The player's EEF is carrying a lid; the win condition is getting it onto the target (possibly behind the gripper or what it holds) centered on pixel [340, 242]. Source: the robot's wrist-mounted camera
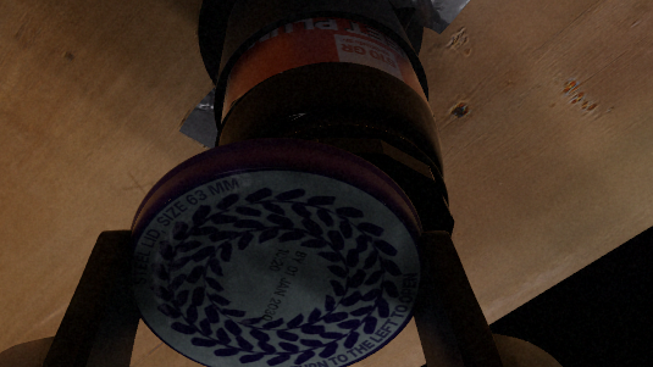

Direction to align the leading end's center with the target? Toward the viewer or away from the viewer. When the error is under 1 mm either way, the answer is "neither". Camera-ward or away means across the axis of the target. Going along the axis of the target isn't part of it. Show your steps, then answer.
Leading end at [277, 257], target at [340, 242]
Gap along the axis ≈ 13.9 mm
Pushed straight on, it lands at [277, 215]
Its miss has a component of 31.3 px toward the viewer
Scale that way ≈ 2.9 px/mm
Offset = 31.3 / 2.9 = 10.8 mm
Answer: away
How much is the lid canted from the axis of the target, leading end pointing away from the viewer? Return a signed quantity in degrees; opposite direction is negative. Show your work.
If it were straight, the lid would be seen about 47° from end-on
It's seen about 46° from end-on
Its rear end leans 47 - 46 = 1° toward the viewer, so its leading end points away from the viewer
Answer: +1
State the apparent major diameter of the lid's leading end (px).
294 px
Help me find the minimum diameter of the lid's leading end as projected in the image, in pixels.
215 px
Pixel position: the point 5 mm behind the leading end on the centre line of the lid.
[276, 274]
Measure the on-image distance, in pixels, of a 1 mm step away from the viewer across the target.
2.8
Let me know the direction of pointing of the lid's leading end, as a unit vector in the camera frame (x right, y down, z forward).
[-0.01, -0.46, 0.89]
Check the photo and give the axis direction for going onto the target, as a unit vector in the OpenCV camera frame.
[-0.02, -0.48, 0.88]
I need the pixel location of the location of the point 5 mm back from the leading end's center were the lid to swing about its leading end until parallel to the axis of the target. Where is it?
[277, 274]
